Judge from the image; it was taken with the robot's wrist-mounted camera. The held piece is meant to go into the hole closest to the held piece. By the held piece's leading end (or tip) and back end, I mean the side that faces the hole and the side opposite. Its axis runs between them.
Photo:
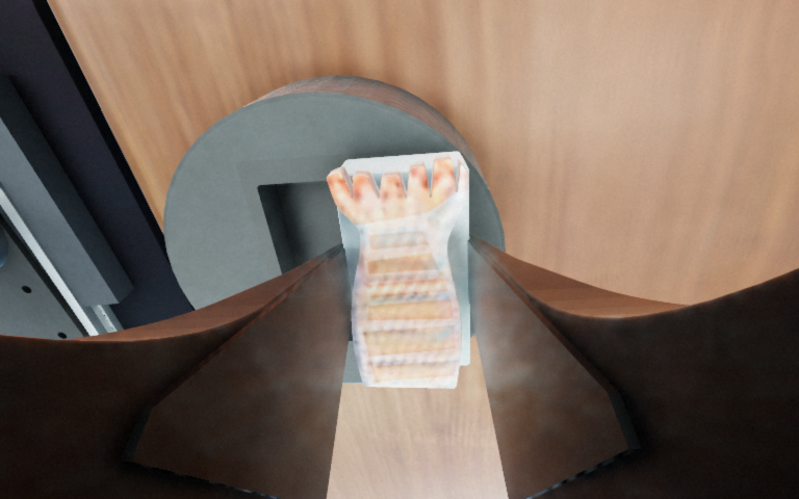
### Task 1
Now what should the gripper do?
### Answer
Tilt the held piece's back end 6° away from the camera, pivoting on its leading end. Move the held piece 25.4 mm left and 18.1 mm away from the camera. Then slide it straight in.
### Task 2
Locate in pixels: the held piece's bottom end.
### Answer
(409, 250)
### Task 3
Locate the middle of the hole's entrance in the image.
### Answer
(335, 271)
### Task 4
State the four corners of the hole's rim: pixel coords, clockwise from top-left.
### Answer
(256, 185), (379, 177), (398, 339), (301, 342)
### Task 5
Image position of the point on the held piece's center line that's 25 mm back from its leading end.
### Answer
(408, 287)
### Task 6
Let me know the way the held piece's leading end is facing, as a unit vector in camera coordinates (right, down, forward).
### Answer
[0.04, -0.42, 0.91]
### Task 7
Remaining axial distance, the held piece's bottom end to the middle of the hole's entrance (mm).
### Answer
5.6 mm
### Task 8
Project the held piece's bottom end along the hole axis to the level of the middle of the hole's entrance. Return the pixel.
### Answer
(409, 242)
